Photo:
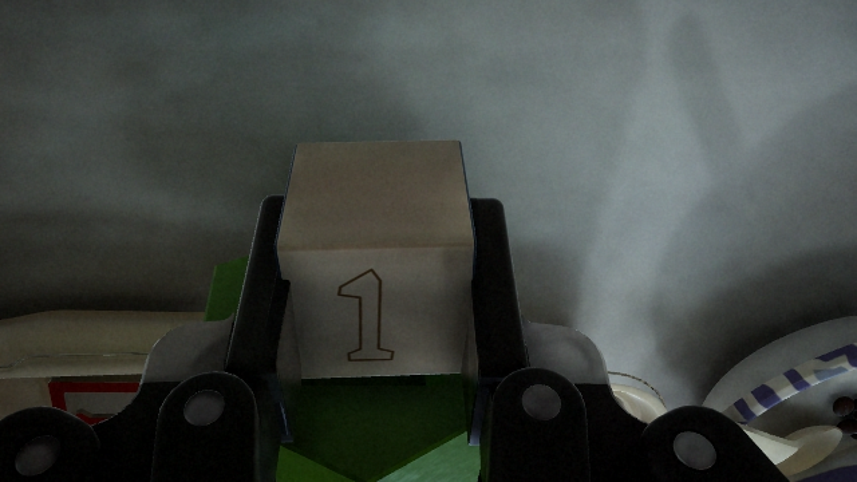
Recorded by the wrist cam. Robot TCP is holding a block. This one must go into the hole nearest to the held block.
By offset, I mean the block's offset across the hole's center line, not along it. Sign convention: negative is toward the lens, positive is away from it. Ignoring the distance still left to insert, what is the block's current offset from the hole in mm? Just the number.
-6

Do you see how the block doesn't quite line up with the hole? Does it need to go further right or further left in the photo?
It needs to go further left.

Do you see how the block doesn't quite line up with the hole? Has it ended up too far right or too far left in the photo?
It's ended up too far right.

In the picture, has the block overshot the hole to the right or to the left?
It has overshot to the right.

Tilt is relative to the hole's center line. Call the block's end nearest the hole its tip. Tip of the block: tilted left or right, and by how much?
Right by 7°

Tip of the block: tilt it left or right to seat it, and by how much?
Left by 7°

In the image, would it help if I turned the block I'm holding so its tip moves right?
No

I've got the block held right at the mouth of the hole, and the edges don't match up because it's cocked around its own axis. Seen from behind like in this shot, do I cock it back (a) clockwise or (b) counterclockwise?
b
